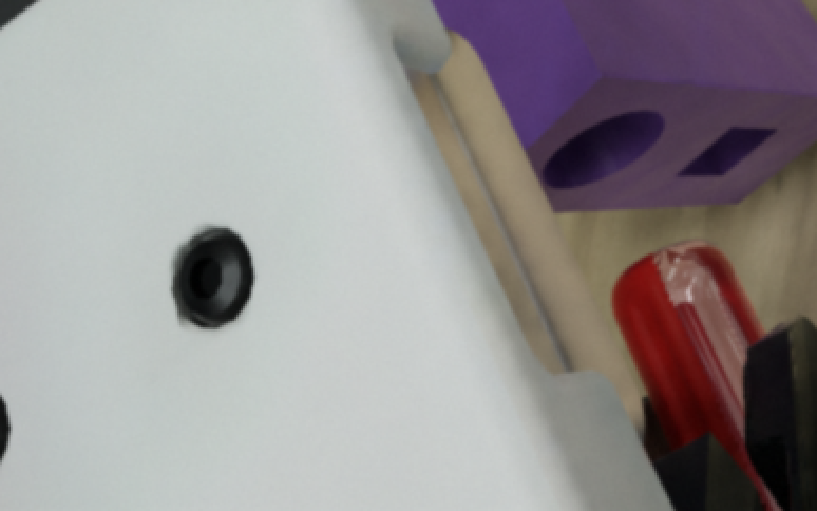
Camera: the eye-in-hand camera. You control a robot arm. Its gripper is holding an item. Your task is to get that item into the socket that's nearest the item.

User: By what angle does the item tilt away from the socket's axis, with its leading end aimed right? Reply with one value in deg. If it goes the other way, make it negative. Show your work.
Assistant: Leading end at [660, 260]
30 mm back along its center line: [735, 424]
If it were straight, that would be at [743, 420]
The difference has a component of 8.8 px left
At about 6.24 px/mm, that's 8.8 / 6.24 = 1.4 mm
Its rear end leans asin(1.4 / 30) = 3° that way, so its leading end points right
So: +3
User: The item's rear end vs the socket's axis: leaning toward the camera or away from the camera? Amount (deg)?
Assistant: 1° toward
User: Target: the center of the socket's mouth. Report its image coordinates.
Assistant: [604, 150]
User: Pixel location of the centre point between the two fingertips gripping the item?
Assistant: [719, 375]
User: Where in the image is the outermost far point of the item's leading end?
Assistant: [667, 274]
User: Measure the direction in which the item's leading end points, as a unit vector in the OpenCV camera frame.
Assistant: [-0.39, -0.81, 0.43]
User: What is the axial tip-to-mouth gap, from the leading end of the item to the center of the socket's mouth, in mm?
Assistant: 22.8
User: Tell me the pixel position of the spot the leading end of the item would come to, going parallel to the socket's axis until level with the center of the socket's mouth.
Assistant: [603, 151]
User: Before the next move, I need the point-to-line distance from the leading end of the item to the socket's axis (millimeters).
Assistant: 0.2
